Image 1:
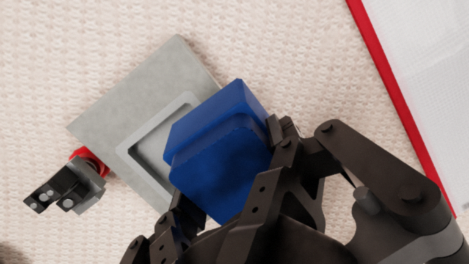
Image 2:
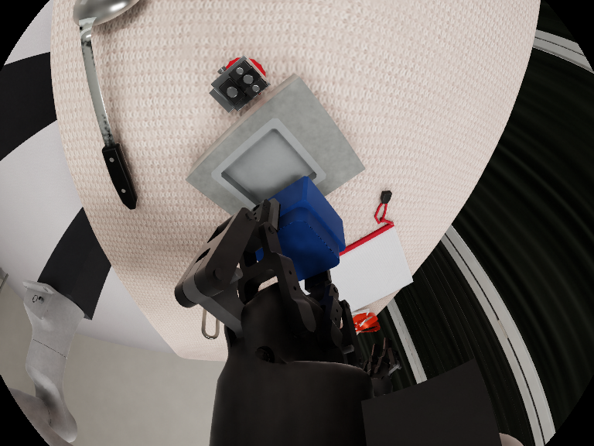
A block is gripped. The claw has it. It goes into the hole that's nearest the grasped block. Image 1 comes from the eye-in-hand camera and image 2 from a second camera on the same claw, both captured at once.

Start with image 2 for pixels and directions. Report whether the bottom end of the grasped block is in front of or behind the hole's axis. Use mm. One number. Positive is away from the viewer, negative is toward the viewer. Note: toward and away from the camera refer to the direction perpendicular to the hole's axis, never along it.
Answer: 37.0
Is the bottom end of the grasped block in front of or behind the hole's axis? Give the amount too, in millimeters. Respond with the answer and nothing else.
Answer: behind, 37.0 mm
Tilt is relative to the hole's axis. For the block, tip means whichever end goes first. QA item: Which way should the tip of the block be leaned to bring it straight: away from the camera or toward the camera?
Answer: The tip should be leaned 5° toward the camera.
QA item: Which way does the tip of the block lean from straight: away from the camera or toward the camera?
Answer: The tip leans 5° away from the camera.
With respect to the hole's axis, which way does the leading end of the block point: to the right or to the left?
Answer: right
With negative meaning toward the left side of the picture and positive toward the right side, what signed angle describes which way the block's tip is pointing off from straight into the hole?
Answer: +12°
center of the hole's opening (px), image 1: (184, 156)
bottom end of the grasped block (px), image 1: (230, 133)
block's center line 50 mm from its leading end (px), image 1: (234, 180)
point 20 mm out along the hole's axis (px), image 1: (182, 167)
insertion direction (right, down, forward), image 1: [-0.11, -0.32, 0.94]
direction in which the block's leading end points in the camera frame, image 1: [-0.05, -0.51, 0.86]
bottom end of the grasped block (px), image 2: (298, 214)
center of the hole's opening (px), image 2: (269, 174)
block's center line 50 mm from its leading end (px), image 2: (293, 254)
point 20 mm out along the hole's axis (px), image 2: (270, 187)
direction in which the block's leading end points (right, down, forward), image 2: [0.08, -0.62, 0.78]
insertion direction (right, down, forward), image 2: [-0.14, -0.66, 0.73]
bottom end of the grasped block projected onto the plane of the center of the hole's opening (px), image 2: (296, 204)
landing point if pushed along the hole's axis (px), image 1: (228, 126)
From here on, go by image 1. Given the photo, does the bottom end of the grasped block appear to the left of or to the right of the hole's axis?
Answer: right
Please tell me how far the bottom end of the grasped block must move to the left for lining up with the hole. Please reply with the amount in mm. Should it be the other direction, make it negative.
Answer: 34.8
